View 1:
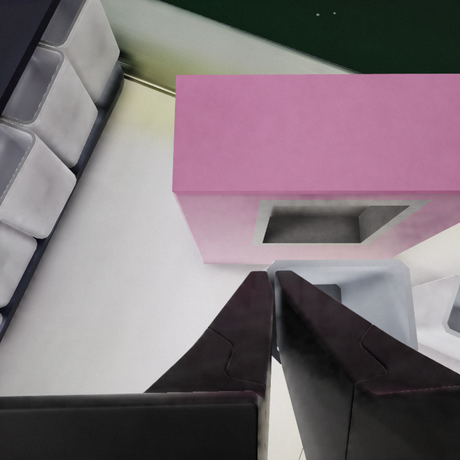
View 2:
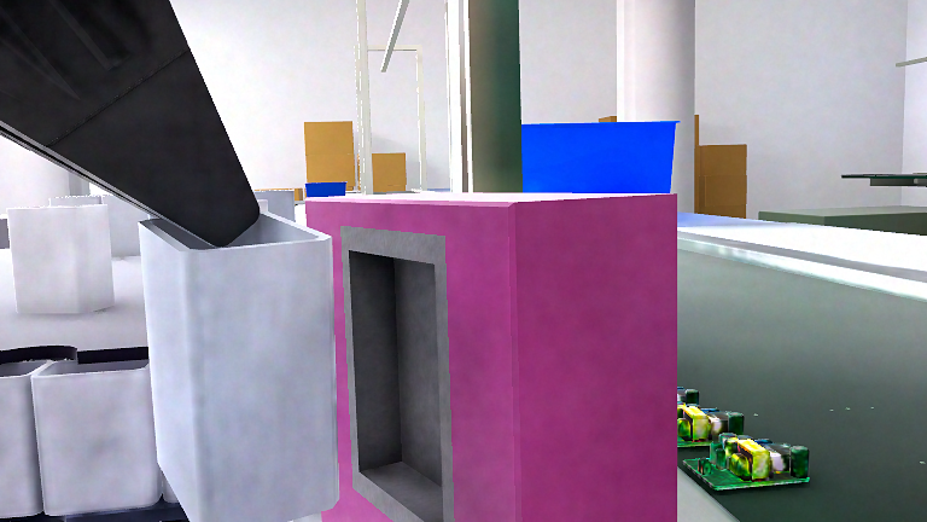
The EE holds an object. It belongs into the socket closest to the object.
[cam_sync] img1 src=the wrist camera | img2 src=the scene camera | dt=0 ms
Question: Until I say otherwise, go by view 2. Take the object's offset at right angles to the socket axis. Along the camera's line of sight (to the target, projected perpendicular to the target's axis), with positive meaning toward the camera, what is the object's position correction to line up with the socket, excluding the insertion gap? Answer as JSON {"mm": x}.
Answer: {"mm": 3.8}
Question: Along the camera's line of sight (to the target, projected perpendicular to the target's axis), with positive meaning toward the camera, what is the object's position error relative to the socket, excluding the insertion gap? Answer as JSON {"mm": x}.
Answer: {"mm": -3.8}
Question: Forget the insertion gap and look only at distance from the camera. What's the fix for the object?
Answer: Move it toward the camera.
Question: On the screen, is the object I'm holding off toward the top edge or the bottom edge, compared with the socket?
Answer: top
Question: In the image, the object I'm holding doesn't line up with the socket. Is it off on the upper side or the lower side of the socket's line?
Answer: upper
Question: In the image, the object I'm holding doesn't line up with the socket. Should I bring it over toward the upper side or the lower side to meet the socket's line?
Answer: lower
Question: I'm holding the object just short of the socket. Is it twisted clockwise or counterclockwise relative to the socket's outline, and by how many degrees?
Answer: Clockwise, 6 degrees.
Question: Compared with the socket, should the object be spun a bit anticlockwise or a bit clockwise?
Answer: anticlockwise
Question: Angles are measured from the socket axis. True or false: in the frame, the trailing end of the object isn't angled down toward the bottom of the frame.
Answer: False
